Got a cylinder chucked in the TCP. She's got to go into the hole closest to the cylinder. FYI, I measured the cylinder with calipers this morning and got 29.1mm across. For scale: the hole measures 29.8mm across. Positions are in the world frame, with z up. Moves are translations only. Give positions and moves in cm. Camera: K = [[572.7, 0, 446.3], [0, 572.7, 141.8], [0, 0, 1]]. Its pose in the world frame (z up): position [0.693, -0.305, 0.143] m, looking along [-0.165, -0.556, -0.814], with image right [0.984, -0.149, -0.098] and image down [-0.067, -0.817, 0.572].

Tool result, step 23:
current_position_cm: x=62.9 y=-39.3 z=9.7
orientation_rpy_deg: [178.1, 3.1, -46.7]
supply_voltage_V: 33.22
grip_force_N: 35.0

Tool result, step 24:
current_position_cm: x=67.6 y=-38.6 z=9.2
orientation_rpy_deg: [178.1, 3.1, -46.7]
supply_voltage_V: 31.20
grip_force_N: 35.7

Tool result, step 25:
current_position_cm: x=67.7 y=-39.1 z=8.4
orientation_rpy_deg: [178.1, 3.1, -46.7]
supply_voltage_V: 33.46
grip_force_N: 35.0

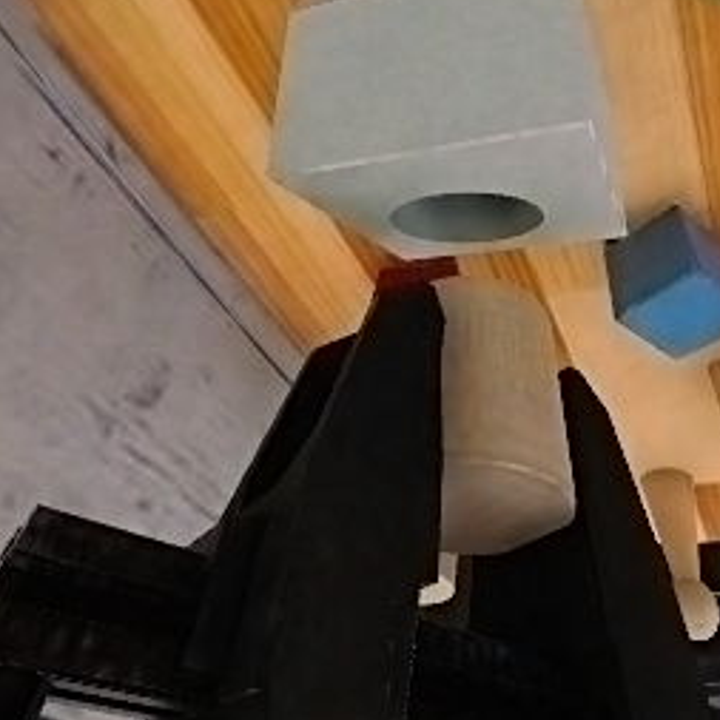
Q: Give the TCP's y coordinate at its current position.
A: -39.1 cm
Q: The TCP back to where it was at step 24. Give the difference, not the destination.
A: x=-0.1 y=0.5 z=0.8
